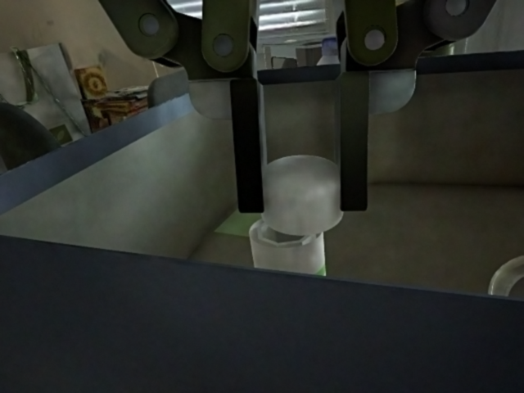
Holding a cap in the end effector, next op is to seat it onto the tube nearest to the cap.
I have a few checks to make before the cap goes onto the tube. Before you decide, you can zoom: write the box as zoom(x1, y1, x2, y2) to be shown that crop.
zoom(220, 110, 390, 280)
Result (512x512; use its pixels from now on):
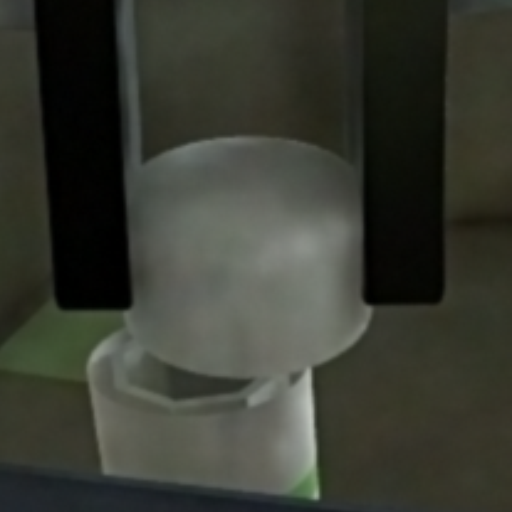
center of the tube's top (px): [197, 358]
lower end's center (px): [246, 306]
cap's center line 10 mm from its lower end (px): [242, 222]
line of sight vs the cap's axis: 54.8 deg
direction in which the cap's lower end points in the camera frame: [0.10, 0.84, 0.54]
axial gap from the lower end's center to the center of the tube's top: 7.6 mm
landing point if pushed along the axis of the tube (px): [251, 371]
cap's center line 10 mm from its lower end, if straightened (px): [239, 215]
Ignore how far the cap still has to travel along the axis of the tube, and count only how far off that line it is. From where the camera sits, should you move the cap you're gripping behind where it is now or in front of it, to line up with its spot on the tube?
Behind
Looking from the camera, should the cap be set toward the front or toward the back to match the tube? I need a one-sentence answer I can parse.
It should be set toward the back.
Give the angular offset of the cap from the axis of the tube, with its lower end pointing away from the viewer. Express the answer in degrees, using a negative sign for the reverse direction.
+7.9
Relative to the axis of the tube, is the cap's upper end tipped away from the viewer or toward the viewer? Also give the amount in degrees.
7.9 deg toward
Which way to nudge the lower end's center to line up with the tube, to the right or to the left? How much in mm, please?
5.5 mm left
